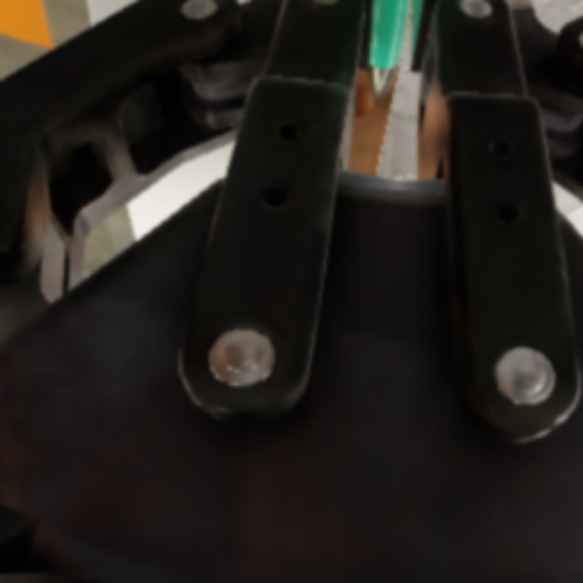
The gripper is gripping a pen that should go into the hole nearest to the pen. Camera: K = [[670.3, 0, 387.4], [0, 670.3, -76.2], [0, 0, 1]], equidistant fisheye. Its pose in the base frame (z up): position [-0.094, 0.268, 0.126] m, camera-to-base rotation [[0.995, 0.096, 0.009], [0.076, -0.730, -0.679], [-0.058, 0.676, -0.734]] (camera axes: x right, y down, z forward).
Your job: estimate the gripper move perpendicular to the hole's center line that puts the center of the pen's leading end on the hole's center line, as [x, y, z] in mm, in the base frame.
[-6.6, 0.2, 2.6]
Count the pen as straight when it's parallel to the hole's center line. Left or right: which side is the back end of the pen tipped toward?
Left
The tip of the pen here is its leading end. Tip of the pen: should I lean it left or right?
Left.
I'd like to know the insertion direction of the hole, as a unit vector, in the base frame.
[-0.04, -1.00, 0.00]
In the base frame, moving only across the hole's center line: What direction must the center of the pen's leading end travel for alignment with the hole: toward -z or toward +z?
+z
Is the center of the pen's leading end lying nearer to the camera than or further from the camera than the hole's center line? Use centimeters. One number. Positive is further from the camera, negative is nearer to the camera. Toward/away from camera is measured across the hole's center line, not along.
+0.30
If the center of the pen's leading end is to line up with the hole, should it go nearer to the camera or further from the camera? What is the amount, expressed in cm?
0.30 cm nearer
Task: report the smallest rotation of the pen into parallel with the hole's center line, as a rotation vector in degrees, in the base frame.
[-2, 0, -2]
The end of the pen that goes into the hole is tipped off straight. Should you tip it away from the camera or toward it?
toward
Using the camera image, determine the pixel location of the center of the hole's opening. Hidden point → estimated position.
[354, 101]
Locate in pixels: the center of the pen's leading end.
[377, 95]
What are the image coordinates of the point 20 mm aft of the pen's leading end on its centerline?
[382, 58]
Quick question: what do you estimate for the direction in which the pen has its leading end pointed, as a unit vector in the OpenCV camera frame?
[-0.08, 0.71, 0.70]
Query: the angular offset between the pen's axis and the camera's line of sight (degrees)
31
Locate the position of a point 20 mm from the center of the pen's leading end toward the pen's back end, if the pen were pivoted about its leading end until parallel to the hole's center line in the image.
[385, 56]
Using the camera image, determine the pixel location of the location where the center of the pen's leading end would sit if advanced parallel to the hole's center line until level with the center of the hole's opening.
[377, 96]
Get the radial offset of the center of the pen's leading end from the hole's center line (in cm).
0.71
